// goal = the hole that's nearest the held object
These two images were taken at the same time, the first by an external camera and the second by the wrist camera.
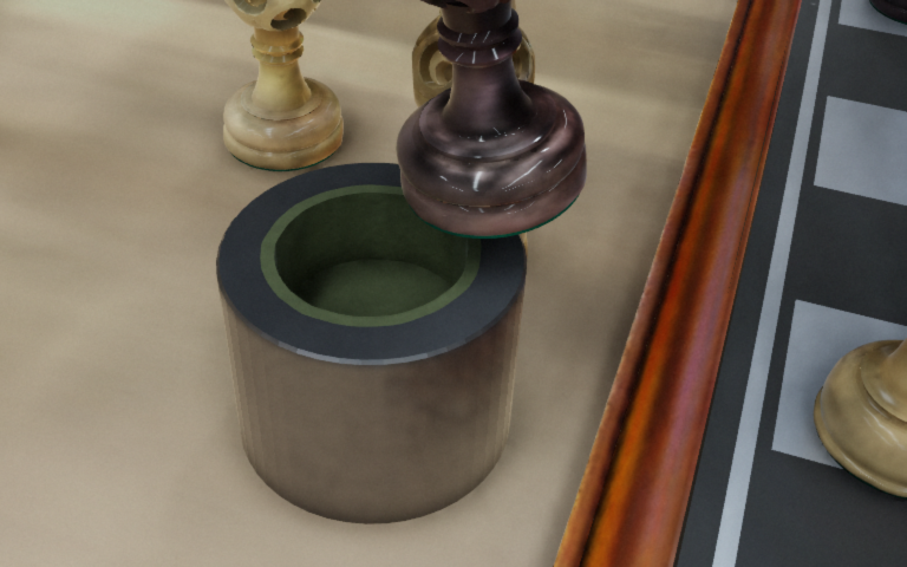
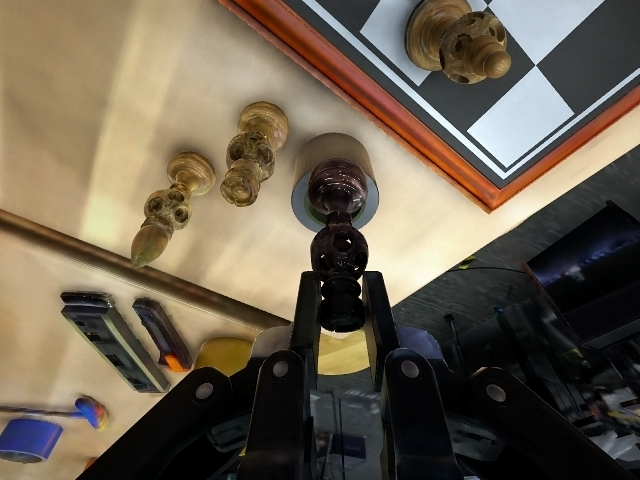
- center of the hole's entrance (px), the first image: [372, 250]
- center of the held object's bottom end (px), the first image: [495, 180]
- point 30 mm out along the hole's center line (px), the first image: [370, 96]
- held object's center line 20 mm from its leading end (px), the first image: [484, 76]
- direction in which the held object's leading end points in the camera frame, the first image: [0.11, 0.72, 0.68]
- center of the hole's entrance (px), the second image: [335, 203]
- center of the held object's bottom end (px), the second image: [337, 182]
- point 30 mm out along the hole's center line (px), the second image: [337, 237]
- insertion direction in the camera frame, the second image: [0.00, -0.67, 0.74]
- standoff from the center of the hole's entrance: 11.1 mm
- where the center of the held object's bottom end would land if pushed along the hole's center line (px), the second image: [336, 171]
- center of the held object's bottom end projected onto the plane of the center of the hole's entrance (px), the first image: [491, 232]

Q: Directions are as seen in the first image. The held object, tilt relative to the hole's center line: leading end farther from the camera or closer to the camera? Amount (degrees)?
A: 2 deg farther

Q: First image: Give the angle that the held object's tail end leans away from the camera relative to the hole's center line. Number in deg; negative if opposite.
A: -2

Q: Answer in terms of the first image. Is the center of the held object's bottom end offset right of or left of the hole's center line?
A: right

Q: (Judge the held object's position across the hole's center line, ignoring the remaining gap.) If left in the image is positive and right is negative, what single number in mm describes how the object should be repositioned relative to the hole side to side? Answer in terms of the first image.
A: +20.1 mm

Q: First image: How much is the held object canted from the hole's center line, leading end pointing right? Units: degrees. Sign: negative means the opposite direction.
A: 8

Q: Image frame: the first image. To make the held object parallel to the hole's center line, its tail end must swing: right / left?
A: right

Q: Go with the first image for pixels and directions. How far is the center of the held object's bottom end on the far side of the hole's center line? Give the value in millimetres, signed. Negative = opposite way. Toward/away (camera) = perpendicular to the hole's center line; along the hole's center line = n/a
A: 6.0

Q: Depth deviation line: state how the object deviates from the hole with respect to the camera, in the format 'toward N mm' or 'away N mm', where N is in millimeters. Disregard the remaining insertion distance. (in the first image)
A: away 6.0 mm
